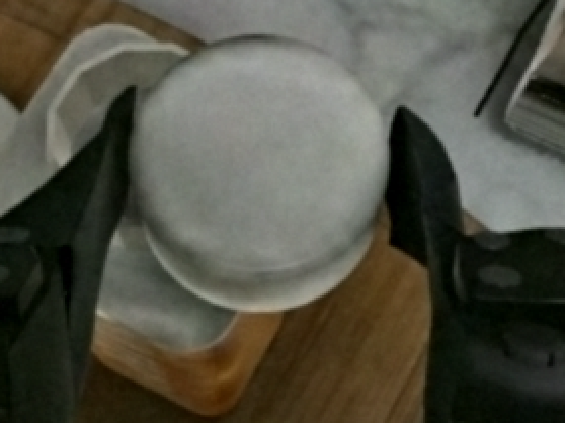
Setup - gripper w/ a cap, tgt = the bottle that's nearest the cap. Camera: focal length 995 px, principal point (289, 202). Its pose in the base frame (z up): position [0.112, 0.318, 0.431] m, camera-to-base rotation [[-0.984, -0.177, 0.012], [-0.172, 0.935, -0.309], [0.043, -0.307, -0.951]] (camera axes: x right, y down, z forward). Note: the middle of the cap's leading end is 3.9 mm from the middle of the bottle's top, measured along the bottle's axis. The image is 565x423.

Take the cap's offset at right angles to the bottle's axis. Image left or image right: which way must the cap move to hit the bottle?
Image left
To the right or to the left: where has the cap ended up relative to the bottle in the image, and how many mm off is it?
To the right, 19.1 mm
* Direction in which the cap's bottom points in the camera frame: [-0.03, 0.31, 0.95]
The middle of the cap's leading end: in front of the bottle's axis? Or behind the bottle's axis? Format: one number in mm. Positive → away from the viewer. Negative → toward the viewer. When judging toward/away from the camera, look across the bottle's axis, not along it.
-16.0
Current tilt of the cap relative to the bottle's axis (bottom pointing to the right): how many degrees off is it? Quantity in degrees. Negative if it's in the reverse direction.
1
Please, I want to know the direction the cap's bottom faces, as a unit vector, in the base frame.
[-0.01, 0.00, -1.00]
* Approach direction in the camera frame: [-0.04, 0.31, 0.95]
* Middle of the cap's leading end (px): (260, 195)
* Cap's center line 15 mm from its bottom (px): (261, 165)
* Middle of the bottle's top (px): (145, 131)
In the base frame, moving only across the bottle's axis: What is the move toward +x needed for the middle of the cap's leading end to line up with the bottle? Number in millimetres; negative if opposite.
23.1
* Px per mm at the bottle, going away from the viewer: 5.1
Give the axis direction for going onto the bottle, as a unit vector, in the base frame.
[0.00, 0.00, -1.00]
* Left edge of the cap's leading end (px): (140, 209)
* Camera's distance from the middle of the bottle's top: 18.5 cm
